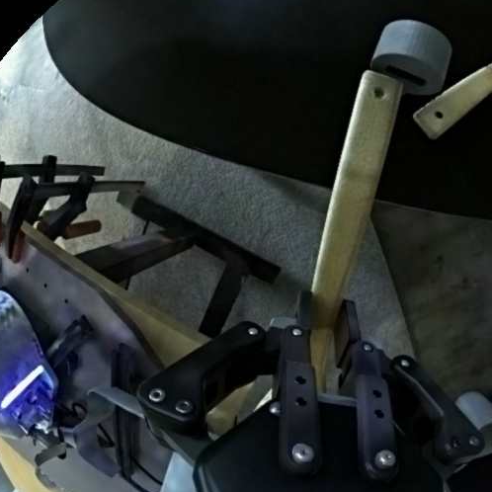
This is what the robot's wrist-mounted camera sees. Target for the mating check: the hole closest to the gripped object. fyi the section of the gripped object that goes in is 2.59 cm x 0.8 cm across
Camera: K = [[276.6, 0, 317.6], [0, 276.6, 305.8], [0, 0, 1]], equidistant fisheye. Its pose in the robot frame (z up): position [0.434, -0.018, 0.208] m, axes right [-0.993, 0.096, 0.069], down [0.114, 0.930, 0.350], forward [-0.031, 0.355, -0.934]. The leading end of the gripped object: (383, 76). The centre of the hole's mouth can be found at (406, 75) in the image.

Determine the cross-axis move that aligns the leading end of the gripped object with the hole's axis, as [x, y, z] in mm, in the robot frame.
[-11.9, 5.1, 2.7]
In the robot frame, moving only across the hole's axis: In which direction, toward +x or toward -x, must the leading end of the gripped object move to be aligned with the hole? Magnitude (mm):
11.9 mm -x
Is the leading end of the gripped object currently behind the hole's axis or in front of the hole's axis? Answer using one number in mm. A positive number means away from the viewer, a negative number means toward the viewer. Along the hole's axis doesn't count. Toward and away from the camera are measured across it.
0.4
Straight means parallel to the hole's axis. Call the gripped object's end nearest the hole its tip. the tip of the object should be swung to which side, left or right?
right
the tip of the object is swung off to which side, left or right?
left
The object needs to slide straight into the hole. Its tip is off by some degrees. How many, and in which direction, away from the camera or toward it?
5 degrees, away from the camera.
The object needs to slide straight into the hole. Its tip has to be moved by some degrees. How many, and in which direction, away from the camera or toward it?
5 degrees, toward the camera.
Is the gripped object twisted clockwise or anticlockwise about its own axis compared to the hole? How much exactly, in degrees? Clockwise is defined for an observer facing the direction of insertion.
0 degrees
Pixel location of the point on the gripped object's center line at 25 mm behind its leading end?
(375, 106)
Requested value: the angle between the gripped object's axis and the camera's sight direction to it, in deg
54
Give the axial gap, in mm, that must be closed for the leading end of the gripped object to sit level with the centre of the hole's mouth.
6.7 mm
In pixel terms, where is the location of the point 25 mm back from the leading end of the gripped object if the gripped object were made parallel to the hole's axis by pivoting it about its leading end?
(372, 107)
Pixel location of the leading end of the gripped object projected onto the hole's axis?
(403, 83)
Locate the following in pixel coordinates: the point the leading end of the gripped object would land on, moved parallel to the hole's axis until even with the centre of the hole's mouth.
(386, 69)
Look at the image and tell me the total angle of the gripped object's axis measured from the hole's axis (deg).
6
